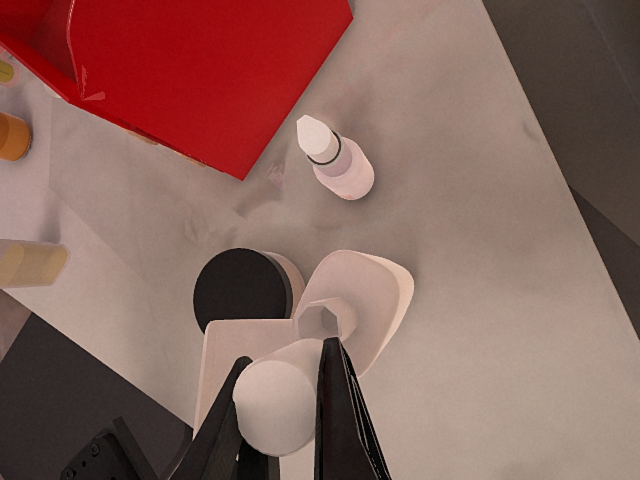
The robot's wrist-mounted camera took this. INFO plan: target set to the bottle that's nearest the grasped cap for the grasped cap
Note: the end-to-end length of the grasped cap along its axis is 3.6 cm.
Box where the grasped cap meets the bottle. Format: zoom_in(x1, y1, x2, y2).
zoom_in(180, 260, 400, 480)
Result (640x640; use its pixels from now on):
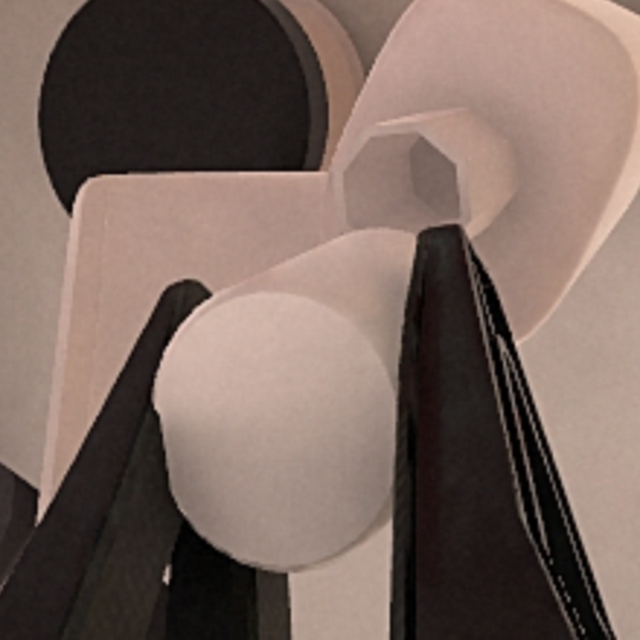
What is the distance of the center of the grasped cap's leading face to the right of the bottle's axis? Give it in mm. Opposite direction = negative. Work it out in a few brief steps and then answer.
Leading end at (382, 340), bottle at (400, 194)
Gap along the axis ≈ 20.3 mm
Pushed straight on, it lands at (429, 301)
Its miss has a component of 28.6 px to the right
Scale that way ≈ 7.01 px/mm
Offset = 28.6 / 7.01 = 4.1 mm
So: 4.1
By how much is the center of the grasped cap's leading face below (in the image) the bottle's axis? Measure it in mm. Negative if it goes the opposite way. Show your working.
Leading end at (382, 340), bottle at (400, 194)
Gap along the axis ≈ 20.3 mm
Pushed straight on, it lands at (429, 301)
Its miss has a component of 104.7 px toward the bottom of the picture
Scale that way ≈ 7.44 px/mm
Offset = 104.7 / 7.44 = 14.1 mm
So: 14.1
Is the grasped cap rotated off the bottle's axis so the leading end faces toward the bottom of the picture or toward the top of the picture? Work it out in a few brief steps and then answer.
Leading end at (382, 340)
30 mm back along its center line: (297, 408)
If it were straight, that would be at (280, 423)
The difference has a component of 17.1 px toward the top of the picture
At about 11.04 px/mm, that's 17.1 / 11.04 = 1.5 mm
Its rear end leans asin(1.5 / 30) = 3° that way, so its leading end points toward the bottom of the picture
So: Down
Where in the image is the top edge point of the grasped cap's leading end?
(383, 227)
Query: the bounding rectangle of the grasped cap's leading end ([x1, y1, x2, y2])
[279, 228, 489, 454]
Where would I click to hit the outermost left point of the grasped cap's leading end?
(278, 332)
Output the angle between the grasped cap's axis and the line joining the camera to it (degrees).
19 degrees
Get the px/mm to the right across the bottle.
6.9
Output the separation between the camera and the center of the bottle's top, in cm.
16.0 cm
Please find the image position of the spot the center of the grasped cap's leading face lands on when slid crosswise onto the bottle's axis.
(350, 217)
